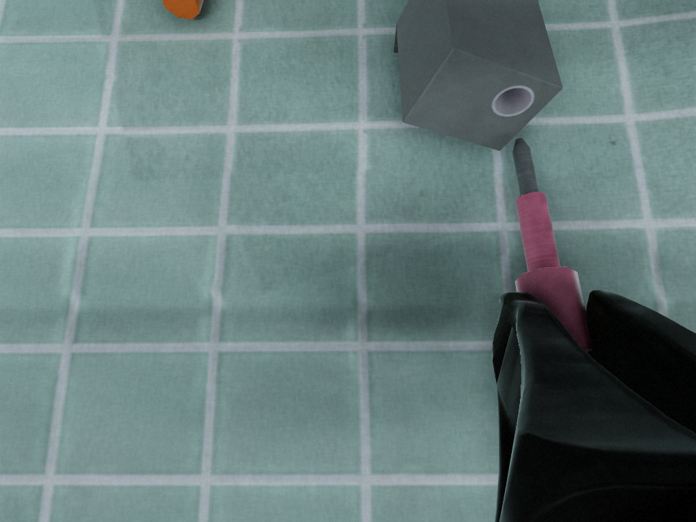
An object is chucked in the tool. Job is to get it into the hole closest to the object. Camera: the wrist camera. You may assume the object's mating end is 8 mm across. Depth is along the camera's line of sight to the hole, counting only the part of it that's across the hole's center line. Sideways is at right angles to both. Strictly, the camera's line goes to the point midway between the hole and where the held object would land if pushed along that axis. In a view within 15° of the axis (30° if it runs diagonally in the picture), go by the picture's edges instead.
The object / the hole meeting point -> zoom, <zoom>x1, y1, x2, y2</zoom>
<zoom>430, 60, 620, 250</zoom>
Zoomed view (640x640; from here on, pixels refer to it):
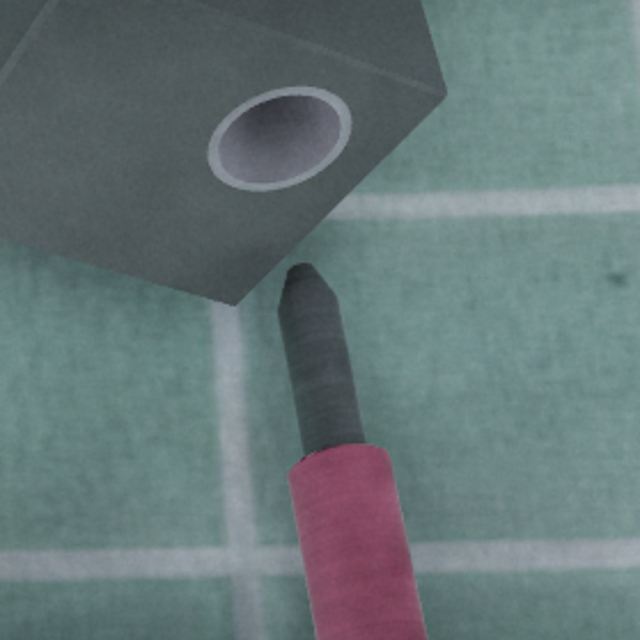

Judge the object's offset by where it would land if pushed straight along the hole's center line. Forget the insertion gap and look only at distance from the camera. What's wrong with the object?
Too far from the camera.

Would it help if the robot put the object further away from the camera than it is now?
No

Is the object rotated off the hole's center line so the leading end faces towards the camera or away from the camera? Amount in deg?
Towards, 7 degrees
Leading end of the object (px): [299, 267]
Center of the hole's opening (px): [278, 140]
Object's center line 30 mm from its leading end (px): [360, 584]
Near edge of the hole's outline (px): [270, 99]
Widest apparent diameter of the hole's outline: 128 px
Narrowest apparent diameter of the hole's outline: 81 px
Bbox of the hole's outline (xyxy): [218, 94, 340, 183]
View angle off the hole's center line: 47 degrees
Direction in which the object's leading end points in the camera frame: [-0.03, -0.94, 0.35]
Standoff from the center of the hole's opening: 5.4 mm
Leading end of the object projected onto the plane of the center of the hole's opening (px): [289, 220]
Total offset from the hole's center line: 10.0 mm
